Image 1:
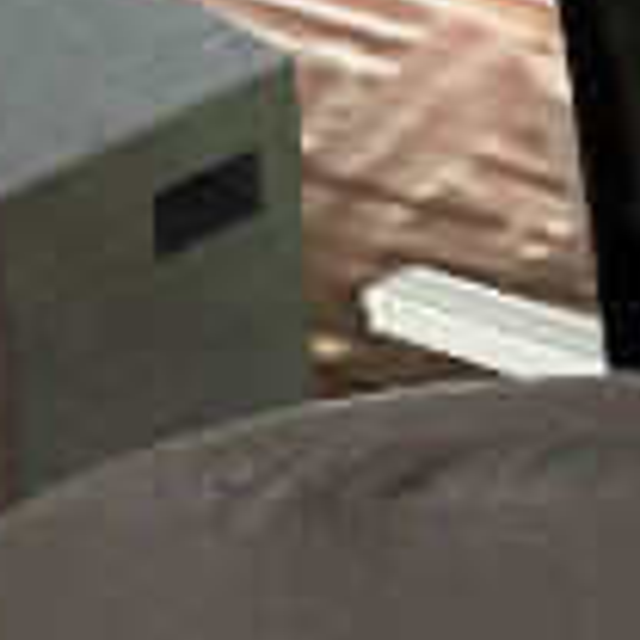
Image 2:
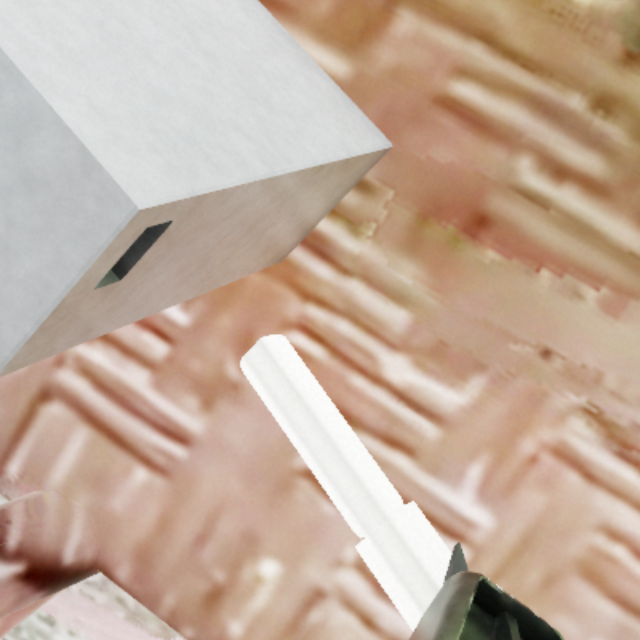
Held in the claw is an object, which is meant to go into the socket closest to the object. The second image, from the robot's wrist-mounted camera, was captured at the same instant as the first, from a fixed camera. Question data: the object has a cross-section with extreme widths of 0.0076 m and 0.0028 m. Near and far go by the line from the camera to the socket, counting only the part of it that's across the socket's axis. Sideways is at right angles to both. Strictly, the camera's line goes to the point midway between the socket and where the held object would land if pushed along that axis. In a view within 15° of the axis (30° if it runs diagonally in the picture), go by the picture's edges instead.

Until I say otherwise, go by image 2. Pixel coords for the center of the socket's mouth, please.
(133, 255)
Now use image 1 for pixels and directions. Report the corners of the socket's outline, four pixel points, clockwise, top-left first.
(151, 195), (259, 143), (263, 209), (156, 262)
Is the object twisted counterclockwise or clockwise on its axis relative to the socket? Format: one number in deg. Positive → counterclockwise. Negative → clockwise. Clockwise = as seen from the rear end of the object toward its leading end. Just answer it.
0.4
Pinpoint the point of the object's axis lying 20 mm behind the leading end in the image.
(563, 351)
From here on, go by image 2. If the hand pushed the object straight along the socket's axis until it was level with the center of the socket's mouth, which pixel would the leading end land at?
(160, 232)
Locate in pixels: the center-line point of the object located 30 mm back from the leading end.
(418, 572)
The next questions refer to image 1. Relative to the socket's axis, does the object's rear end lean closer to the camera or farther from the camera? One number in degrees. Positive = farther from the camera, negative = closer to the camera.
-8.0
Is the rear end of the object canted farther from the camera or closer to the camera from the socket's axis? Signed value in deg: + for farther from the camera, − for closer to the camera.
-8.0
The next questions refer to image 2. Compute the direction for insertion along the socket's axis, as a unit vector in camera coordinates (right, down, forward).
[-0.65, -0.73, 0.19]
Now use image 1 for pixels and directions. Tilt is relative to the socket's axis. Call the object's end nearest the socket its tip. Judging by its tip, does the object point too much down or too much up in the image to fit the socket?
down
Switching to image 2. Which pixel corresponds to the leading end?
(258, 346)
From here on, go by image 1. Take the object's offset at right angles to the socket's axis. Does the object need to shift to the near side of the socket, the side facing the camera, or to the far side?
near
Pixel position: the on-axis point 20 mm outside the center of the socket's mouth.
(374, 301)
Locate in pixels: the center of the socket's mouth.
(208, 202)
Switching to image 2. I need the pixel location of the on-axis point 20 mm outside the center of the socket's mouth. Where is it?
(244, 386)
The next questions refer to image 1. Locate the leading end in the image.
(389, 295)
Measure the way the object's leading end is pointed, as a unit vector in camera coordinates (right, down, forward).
[-0.58, -0.22, 0.78]
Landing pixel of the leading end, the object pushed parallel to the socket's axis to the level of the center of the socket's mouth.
(243, 208)
